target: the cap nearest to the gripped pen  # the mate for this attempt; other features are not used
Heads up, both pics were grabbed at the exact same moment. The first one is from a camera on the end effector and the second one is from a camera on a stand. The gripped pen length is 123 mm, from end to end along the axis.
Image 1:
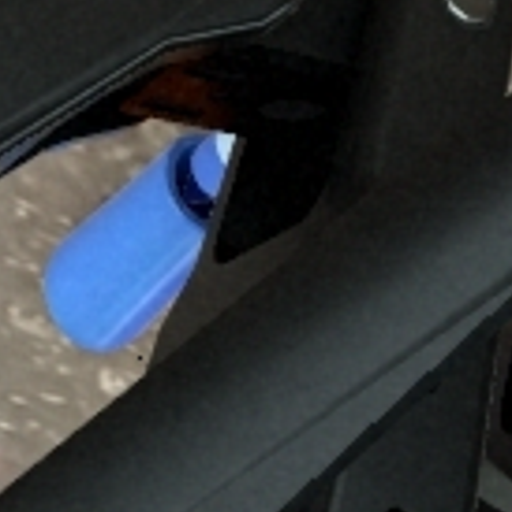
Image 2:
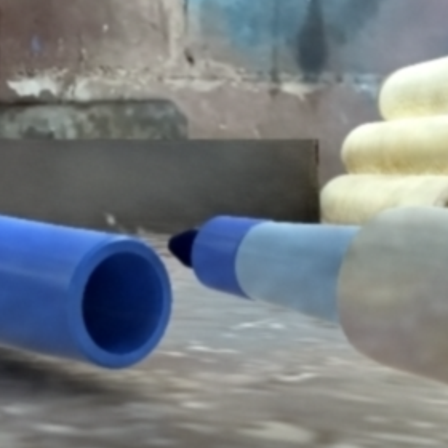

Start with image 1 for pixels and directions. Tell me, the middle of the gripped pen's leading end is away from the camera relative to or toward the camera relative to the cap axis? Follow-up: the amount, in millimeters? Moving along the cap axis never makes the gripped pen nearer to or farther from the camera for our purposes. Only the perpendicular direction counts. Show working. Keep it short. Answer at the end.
Image 1: leading end at [188, 198], cap at [210, 182]
Image 2: leading end at [173, 244], cap at [123, 303]
Let g be the gap along the axis, d the offset away from image 1's camera, and s the offset downward in image 1
s ≈ -0.5 mm
In image 1 it looks -3.5 mm out along the axis: 0.65 g + 0.76 d = -3.5
In image 2 it looks -7.2 mm across the axis (down is positive): 0.97 d - 0.25 s = -7.2
Solving: g = 3.4 mm, d = -7.6 mm
So: toward, 7.6 mm
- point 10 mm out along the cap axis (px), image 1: [245, 148]
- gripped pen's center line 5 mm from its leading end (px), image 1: [207, 179]
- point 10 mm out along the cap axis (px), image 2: [188, 315]
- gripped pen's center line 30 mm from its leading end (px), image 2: [421, 290]
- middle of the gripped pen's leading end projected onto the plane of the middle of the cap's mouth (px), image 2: [150, 242]
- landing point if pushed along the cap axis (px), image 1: [175, 210]

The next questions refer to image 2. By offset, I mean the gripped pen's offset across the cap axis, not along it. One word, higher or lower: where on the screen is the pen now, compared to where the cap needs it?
higher

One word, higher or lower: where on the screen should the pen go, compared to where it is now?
lower
